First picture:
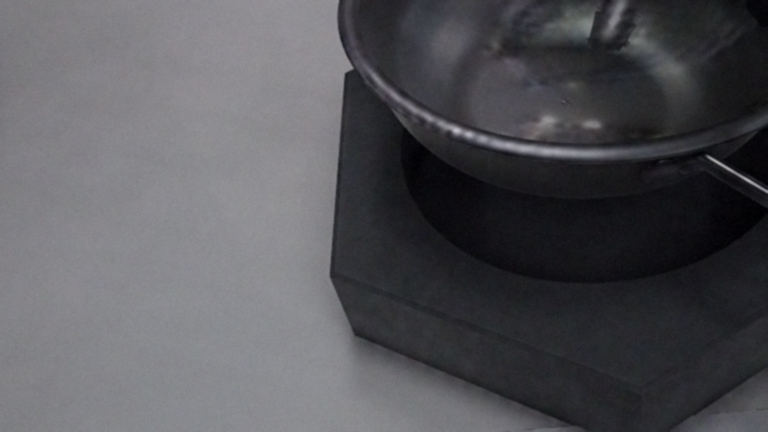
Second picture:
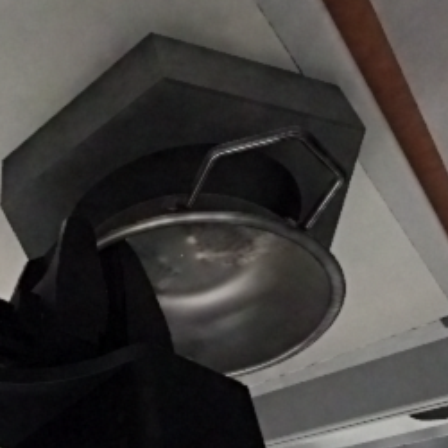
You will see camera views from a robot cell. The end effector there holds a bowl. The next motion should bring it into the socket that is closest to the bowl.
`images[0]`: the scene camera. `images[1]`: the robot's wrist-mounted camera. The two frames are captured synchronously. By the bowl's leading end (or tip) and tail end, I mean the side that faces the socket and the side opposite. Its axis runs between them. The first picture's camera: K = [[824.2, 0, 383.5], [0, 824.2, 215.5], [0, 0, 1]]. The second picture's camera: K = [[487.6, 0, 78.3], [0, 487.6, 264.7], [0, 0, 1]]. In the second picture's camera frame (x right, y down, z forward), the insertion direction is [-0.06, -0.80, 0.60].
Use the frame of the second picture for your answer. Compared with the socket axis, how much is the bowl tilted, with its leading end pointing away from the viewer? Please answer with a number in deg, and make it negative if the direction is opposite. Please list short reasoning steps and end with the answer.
Leading end at [179, 254]
20 mm back along its center line: [185, 296]
If it were straight, that would be at [190, 298]
The difference has a component of 2.4 px toward the viewer
At about 1.47 px/mm, that's 2.4 / 1.47 = 1.6 mm
Its tail end leans asin(1.6 / 20) = 5° that way, so its leading end points away from the viewer
Answer: 5
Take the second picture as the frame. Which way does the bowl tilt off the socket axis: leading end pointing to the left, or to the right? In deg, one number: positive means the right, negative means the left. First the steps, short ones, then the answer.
Leading end at [179, 254]
20 mm back along its center line: [185, 296]
If it were straight, that would be at [190, 298]
The difference has a component of 4.9 px to the left
At about 2.87 px/mm, that's 4.9 / 2.87 = 1.7 mm
Its tail end leans asin(1.7 / 20) = 5° that way, so its leading end points to the right
Answer: 5
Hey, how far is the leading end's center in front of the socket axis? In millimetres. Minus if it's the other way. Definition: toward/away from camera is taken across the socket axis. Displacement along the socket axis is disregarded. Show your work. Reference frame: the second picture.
The second picture: leading end at [179, 254], socket at [180, 236]
The first picture: leading end at [567, 104], socket at [586, 128]
Let g be the gap along the axis, d the offset away from the second picture's camera, and s the offset to the right in the second picture
s ≈ -1.7 mm
In the second picture it looks 6.7 mm out along the axis: 0.78 g + 0.62 d = 6.7
In the first picture it looks -4.1 mm across the axis (right is positive): -0.95 d - 0.32 s = -4.1
Solving: g = 4.7 mm, d = 4.9 mm
Answer: -4.9
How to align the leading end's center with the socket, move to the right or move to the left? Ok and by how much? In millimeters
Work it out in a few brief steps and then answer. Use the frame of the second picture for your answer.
Leading end at [179, 254], socket at [180, 236]
Gap along the axis ≈ 4.7 mm
Pushed straight in, it lands at [177, 244]
Its miss has a component of 4.5 px to the left
Scale that way ≈ 2.67 px/mm
Offset = 4.5 / 2.67 = 1.7 mm
Answer: right, 1.7 mm
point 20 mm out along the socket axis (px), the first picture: [584, 60]
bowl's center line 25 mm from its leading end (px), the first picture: [575, 10]
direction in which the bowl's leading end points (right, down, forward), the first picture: [0.09, 0.68, 0.72]
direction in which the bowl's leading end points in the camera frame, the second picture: [0.04, -0.77, 0.64]
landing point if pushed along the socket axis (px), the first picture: [567, 119]
